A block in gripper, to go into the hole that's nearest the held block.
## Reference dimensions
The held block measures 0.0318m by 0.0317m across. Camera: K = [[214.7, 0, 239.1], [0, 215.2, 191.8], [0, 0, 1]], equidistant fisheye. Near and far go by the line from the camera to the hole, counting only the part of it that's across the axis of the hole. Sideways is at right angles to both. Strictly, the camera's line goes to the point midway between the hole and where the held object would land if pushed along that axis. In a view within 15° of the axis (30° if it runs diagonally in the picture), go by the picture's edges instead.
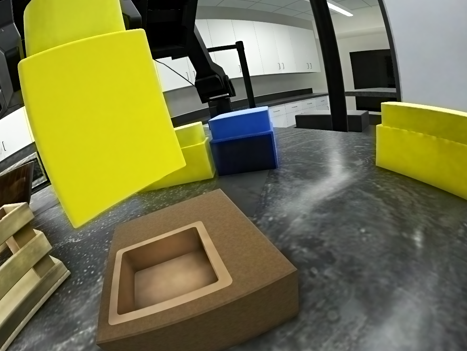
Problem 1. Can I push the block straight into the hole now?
No. Swing the block's top 2 degrees right and 3 degrees to the near side, pivoting on its lower end. Roll it 25 degrees clockwise, as seen from its top. Shift the block 3.7 mm to the far side. Then slide it straight in.

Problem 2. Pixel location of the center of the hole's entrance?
(160, 265)

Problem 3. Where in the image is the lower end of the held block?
(119, 187)

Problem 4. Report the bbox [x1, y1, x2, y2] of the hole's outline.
[116, 226, 220, 315]

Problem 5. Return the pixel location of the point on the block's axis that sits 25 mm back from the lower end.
(88, 106)

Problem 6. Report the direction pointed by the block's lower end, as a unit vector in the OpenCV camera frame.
[0.26, 0.88, 0.40]

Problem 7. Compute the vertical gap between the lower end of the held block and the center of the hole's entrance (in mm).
33.6

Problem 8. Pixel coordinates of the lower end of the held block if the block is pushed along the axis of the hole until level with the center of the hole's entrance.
(160, 272)

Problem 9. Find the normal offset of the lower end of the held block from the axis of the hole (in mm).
4.0
